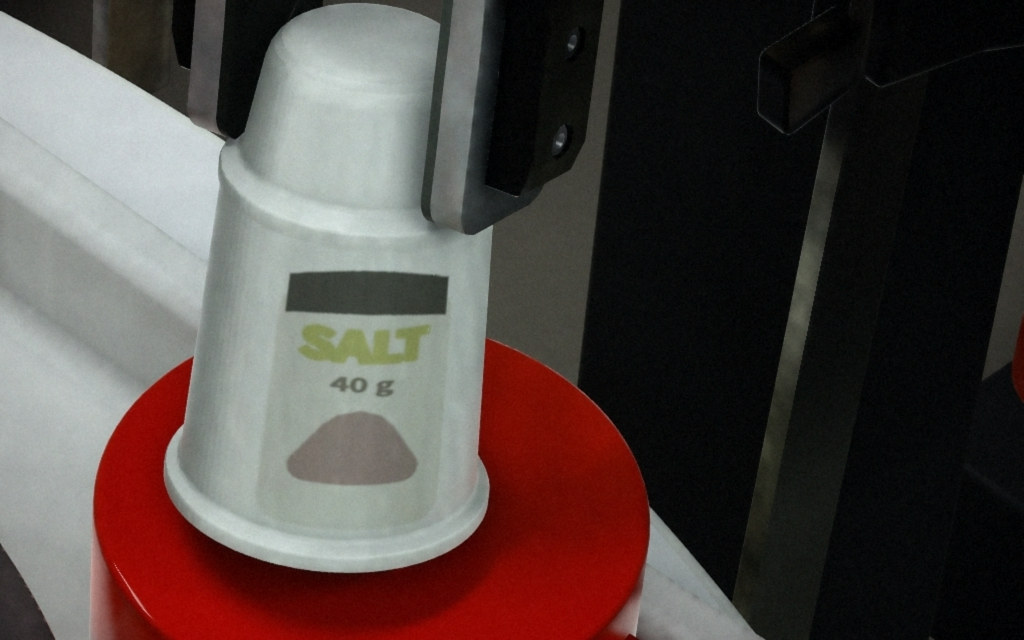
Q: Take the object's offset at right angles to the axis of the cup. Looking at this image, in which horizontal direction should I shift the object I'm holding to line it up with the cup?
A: To the right.
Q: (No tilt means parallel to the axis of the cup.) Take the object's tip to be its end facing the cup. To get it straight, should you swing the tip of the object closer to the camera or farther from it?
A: farther
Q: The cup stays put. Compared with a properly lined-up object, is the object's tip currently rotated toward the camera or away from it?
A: The tip is rotated 13° toward the camera.
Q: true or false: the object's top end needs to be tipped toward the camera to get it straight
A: true
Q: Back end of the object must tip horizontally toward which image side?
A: Left
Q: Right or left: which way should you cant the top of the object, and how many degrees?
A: Left, 2 degrees
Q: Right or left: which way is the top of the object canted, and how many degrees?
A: Right, 2 degrees
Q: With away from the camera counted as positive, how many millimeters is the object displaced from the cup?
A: -4.5 mm
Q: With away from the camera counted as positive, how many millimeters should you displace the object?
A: 4.5 mm
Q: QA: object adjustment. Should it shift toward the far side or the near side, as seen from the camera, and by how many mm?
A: Far side, 4.5 mm
